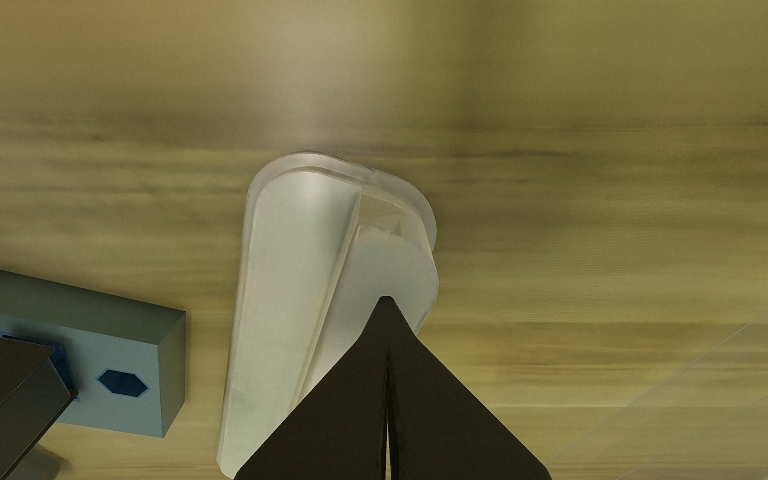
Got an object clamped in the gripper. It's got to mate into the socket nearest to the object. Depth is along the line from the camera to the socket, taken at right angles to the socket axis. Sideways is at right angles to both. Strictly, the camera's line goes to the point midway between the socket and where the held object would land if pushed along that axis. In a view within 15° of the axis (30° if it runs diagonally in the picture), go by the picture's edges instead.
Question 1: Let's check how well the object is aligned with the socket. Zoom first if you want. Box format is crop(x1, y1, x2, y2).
crop(0, 280, 150, 430)
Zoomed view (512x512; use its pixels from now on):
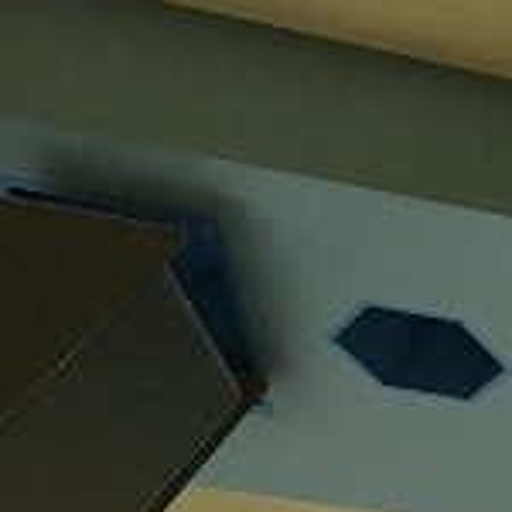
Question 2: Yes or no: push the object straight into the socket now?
No. Swing the object's back end 4 degrees up in the image and 5 degrees towards the camera, pivoting on its leading end. Shift the object 1 mm down in the image and 10 mm away from the camera. Then slide it straight in.
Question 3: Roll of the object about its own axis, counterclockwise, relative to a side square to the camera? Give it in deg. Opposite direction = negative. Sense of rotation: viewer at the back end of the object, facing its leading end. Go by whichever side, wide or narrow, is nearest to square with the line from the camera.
32
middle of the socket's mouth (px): [145, 306]
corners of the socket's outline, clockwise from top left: [3, 185], [209, 224], [264, 407], [89, 378]
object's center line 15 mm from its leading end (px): [47, 388]
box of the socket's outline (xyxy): [3, 185, 264, 407]
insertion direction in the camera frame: [-0.01, -0.51, 0.86]
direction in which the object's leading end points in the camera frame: [0.02, -0.59, 0.81]
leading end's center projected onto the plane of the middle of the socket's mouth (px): [163, 276]
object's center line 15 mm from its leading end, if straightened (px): [42, 382]
